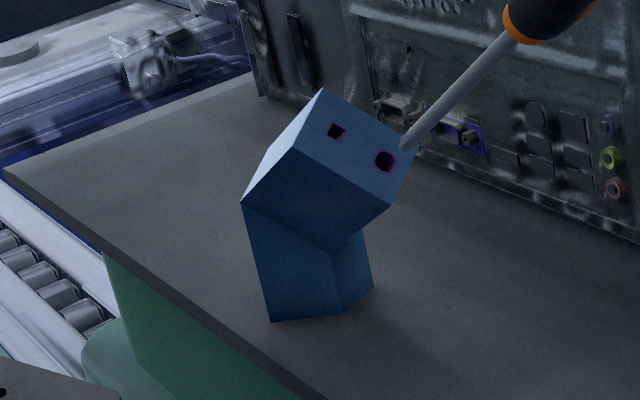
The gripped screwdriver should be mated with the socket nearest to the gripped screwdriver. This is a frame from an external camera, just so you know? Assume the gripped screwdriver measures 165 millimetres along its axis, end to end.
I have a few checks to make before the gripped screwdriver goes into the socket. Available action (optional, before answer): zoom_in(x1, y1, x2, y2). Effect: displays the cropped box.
zoom_in(350, 110, 450, 210)
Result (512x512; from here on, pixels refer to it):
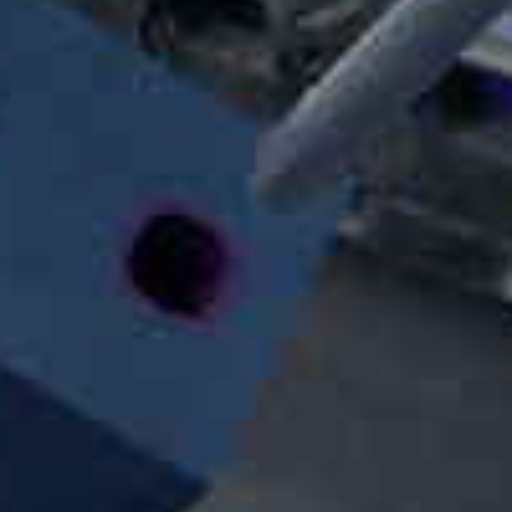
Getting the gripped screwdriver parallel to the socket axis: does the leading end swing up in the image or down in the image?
Up
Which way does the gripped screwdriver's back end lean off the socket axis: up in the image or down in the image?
Up
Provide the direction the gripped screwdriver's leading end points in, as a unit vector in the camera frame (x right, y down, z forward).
[-0.29, 0.32, 0.90]
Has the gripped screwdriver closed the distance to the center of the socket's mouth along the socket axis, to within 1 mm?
No
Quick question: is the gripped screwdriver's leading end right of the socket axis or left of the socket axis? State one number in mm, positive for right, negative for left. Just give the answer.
1
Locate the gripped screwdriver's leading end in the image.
[262, 197]
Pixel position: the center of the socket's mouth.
[179, 264]
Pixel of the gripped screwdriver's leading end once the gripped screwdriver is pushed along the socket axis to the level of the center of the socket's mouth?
[190, 258]
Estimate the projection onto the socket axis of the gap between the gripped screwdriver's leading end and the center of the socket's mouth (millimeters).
11 mm
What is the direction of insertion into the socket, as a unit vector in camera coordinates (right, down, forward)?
[-0.32, 0.28, 0.91]
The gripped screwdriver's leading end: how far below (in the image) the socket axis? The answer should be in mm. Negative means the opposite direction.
0
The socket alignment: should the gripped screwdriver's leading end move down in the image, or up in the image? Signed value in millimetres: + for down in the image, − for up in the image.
0
